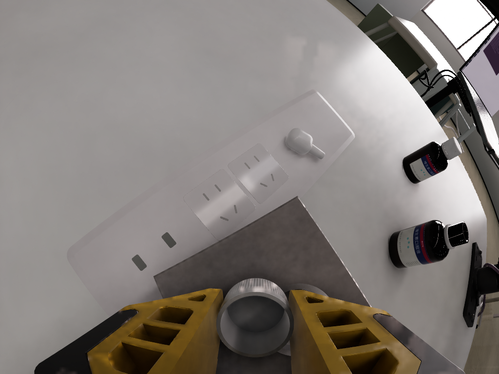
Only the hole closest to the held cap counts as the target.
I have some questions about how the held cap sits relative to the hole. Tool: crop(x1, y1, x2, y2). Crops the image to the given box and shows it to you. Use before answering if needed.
crop(130, 134, 370, 374)
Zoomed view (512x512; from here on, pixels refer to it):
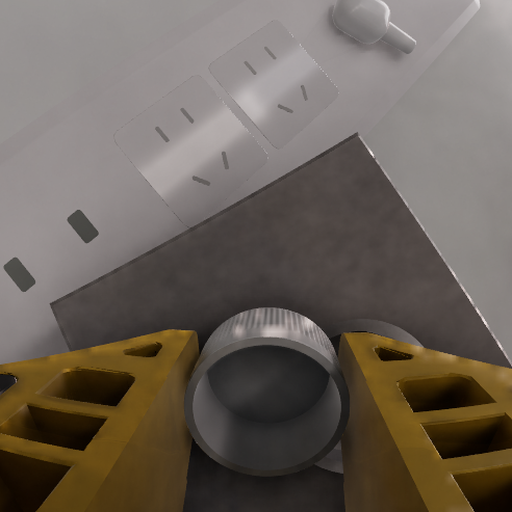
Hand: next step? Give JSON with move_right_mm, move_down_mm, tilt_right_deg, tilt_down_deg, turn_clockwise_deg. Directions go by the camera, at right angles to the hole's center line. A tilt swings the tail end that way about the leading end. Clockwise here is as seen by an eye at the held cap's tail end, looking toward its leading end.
{"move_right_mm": 18.5, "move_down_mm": 7.6, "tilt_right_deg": -3, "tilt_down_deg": -18, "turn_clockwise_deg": 0}
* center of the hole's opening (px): (359, 398)
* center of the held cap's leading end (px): (268, 368)
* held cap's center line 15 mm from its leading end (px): (267, 399)
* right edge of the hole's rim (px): (428, 392)
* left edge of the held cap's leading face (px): (201, 368)
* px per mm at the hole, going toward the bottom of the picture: 4.5
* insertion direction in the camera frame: [0.10, 0.41, 0.90]
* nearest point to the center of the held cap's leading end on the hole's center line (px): (362, 402)
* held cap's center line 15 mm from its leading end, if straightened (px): (261, 374)
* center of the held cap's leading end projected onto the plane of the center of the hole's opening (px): (271, 366)
